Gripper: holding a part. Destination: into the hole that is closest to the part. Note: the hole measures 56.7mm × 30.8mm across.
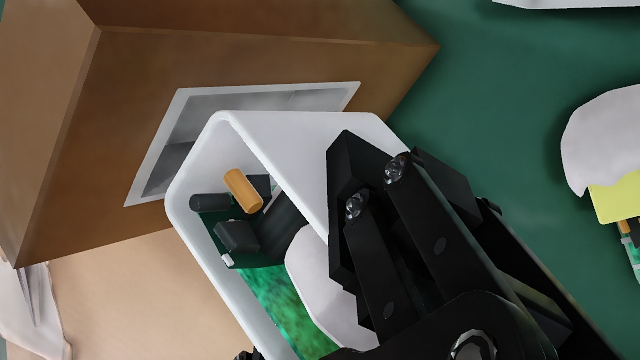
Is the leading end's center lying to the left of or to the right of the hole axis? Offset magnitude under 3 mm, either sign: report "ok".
ok
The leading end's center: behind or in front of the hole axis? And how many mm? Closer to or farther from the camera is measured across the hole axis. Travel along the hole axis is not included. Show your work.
Leading end at [275, 149], hole at [255, 137]
Gap along the axis ≈ 7.3 mm
Pushed straight in, it lands at [258, 128]
Its miss has a component of 4.7 px toward the viewer
Scale that way ≈ 1.89 px/mm
Offset = 4.7 / 1.89 = 2.5 mm
Answer: 2.5 mm in front
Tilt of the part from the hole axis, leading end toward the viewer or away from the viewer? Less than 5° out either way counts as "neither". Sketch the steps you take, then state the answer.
Leading end at [275, 149]
10 mm back along its center line: [299, 178]
If it were straight, that would be at [299, 178]
The difference has a component of 0.3 px toward the viewer
At about 1.56 px/mm, that's 0.3 / 1.56 = 0.2 mm
Its tail end leans asin(0.2 / 10) = 1° that way, so its leading end points away from the viewer
Answer: neither
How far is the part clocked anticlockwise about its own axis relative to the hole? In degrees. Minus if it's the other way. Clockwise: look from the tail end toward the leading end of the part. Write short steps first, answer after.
Across its leading end, its midline runs from [248, 187] to [304, 107]
Matched to the hole, that would run from [251, 186] to [301, 107]
So it's rolled about 4° clockwise
Answer: -4
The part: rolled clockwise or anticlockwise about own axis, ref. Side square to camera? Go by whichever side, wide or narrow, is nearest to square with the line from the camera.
Anticlockwise
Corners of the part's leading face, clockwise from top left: [216, 105], [366, 108], [314, 178], [160, 199]
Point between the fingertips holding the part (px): [321, 220]
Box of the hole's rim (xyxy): [138, 87, 351, 198]
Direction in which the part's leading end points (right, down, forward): [-0.60, -0.71, 0.37]
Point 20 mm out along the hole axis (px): [302, 194]
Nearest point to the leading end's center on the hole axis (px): [271, 157]
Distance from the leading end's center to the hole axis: 3.2 mm
